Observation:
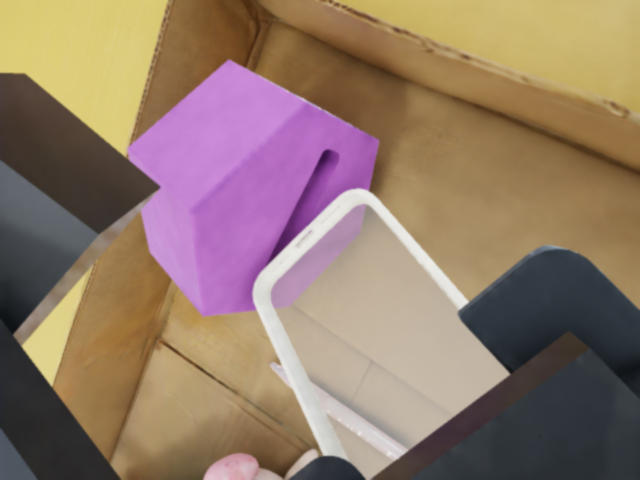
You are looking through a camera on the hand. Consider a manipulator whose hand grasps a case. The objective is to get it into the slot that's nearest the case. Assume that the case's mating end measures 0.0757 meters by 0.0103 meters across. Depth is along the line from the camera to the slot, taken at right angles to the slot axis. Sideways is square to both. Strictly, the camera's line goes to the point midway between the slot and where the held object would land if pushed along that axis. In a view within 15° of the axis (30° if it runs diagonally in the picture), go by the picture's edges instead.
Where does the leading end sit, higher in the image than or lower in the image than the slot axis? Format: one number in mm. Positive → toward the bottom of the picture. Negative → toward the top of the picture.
2.4

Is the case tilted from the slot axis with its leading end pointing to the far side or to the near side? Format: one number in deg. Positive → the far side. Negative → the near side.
6

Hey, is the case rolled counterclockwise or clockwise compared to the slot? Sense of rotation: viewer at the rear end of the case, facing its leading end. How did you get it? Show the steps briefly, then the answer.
Across its leading end, its midline runs from (260, 278) to (348, 191)
Matched to the slot, that would run from (269, 280) to (340, 186)
So it's rolled about 13° clockwise
=> Clockwise

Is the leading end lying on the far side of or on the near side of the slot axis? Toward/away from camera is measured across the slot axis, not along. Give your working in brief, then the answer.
Leading end at (302, 236), slot at (296, 224)
Gap along the axis ≈ 9.3 mm
Pushed straight in, it lands at (290, 226)
Its miss has a component of 3.4 px to the near side
Scale that way ≈ 1.2 px/mm
Offset = 3.4 / 1.2 = 2.8 mm
=> Near side

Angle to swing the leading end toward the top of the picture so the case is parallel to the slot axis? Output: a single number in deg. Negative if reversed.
-14

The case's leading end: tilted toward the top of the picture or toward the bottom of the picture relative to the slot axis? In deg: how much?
Up, 14°
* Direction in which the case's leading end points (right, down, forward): [-0.45, -0.66, 0.60]
